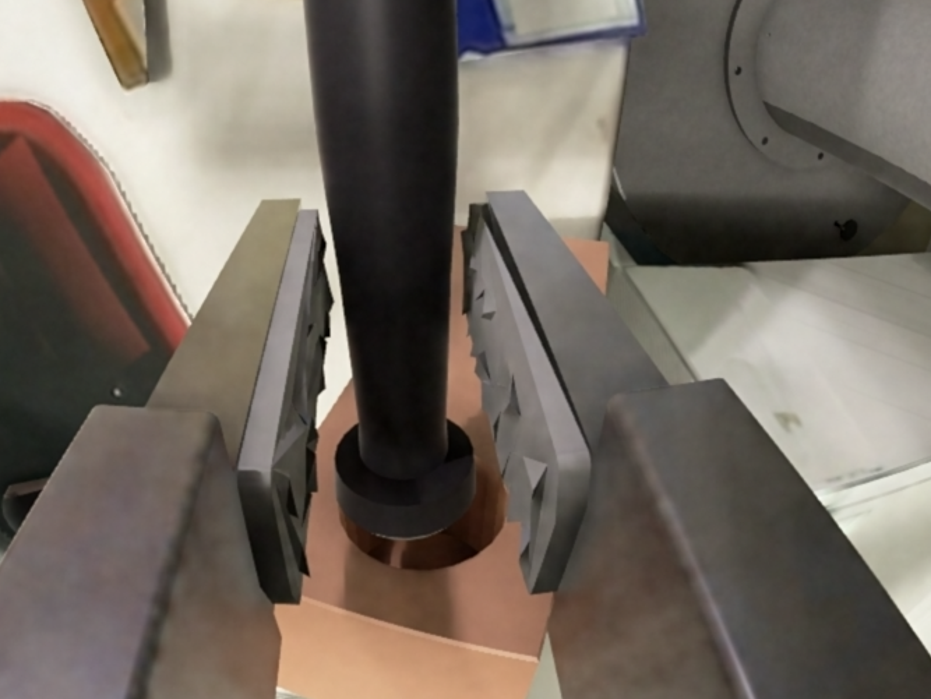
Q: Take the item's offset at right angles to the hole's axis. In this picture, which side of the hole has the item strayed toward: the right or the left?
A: It has strayed toward the left.
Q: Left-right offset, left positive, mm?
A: 2 mm
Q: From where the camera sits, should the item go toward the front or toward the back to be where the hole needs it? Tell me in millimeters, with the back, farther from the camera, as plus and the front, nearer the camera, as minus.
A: +1 mm
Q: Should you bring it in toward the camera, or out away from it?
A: Out away from it
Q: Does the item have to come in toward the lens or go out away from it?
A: out
